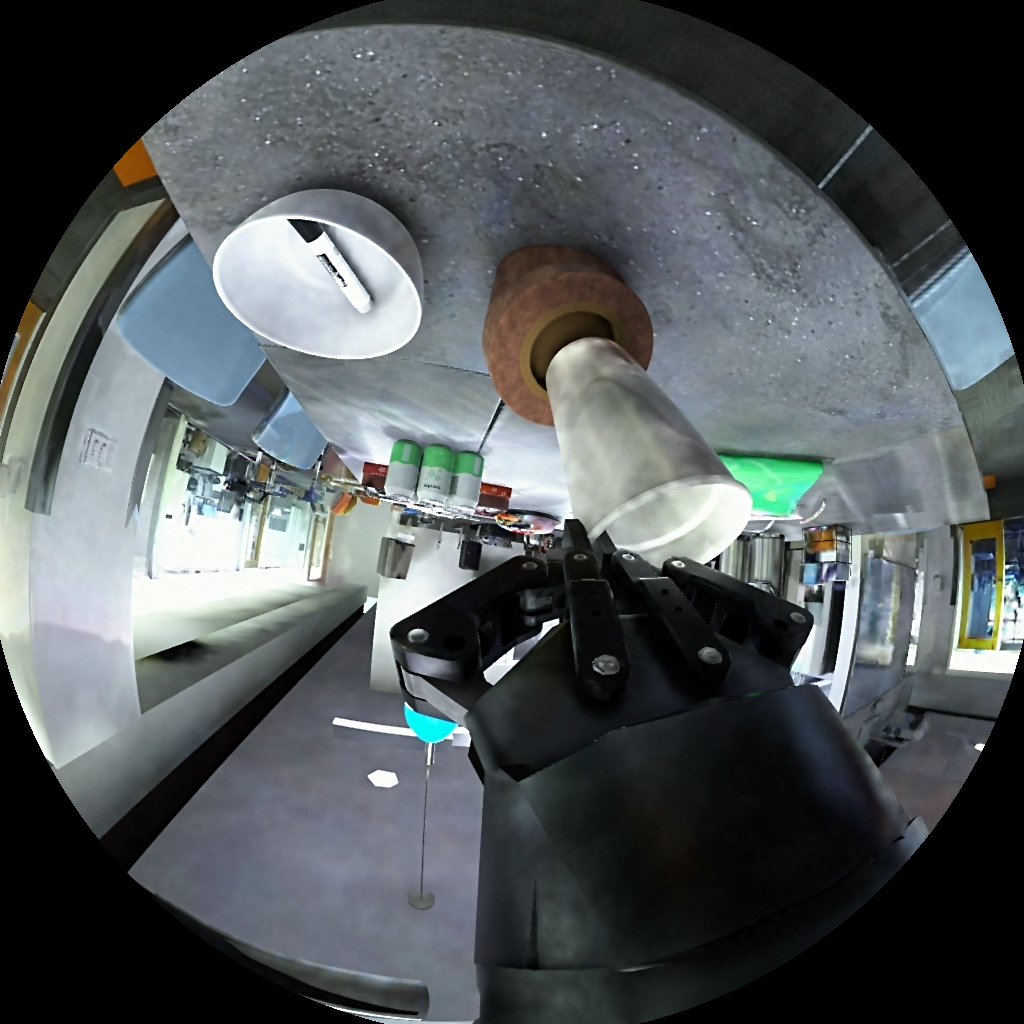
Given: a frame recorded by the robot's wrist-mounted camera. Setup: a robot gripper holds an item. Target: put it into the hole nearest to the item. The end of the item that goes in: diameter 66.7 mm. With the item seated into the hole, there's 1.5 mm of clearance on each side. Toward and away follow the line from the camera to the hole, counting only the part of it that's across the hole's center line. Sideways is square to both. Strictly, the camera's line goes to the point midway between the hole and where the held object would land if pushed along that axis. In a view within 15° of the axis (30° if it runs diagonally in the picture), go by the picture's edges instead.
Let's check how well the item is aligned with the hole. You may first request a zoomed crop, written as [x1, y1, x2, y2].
[370, 220, 780, 630]
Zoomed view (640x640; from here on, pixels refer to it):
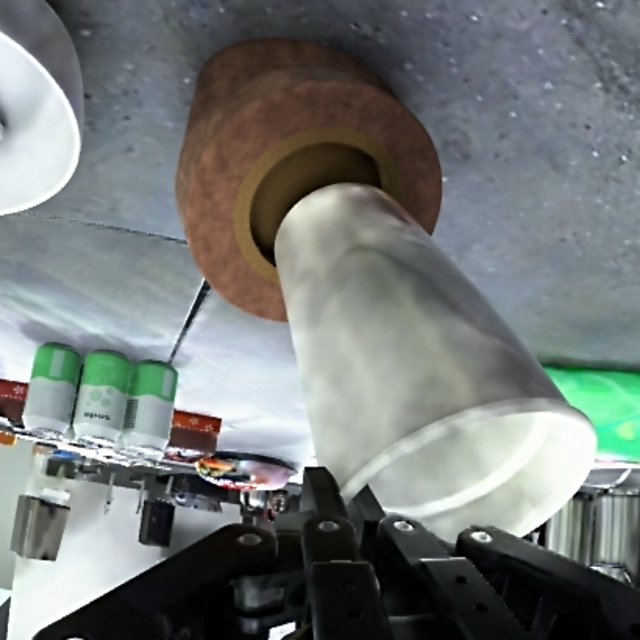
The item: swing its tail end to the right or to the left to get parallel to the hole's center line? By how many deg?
6 degrees right
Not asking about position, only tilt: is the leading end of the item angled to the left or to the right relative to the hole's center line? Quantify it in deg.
6 degrees right
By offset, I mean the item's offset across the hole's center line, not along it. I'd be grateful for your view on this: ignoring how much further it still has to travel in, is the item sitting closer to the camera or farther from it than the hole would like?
farther
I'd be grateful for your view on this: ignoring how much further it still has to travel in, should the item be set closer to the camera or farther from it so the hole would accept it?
closer
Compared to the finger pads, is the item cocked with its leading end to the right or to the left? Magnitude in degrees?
8 degrees left
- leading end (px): (341, 242)
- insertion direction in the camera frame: [-0.21, -0.73, 0.65]
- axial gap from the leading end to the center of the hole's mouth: 3 mm
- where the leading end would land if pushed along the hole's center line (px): (338, 238)
